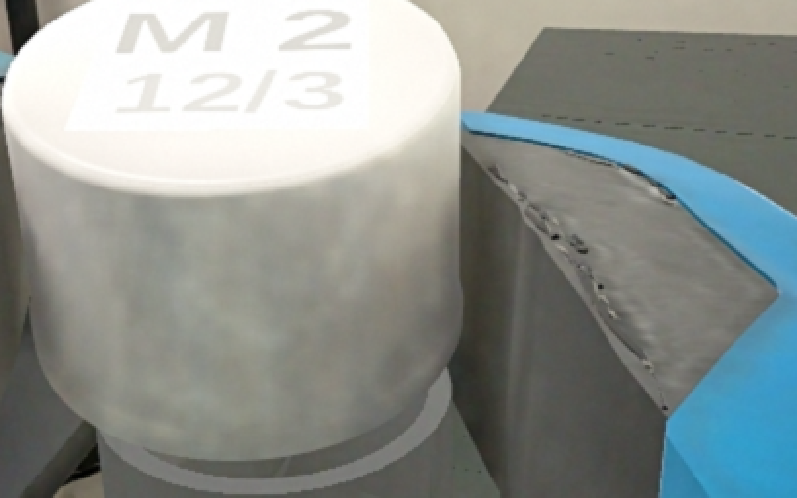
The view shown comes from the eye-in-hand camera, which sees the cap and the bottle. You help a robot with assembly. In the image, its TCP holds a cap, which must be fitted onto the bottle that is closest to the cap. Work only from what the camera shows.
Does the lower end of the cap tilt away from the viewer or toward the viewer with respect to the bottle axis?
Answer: Away
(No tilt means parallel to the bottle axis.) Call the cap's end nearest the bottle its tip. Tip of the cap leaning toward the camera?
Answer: No
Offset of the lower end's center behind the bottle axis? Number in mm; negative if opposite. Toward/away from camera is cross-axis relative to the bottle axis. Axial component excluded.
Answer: +1.8
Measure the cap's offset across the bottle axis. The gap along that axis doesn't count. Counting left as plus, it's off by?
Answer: 1.7 mm
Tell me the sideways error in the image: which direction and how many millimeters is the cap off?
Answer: Left, 1.7 mm
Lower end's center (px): [248, 302]
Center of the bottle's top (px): [272, 384]
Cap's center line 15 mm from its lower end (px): [238, 173]
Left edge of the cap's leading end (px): [35, 319]
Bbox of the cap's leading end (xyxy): [35, 183, 462, 460]
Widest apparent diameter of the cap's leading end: 430 px
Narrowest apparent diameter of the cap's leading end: 274 px
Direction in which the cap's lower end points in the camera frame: [0.05, 0.86, 0.51]
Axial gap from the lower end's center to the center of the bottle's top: 8.2 mm
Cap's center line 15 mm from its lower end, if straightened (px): [237, 159]
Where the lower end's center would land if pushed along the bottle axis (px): [254, 376]
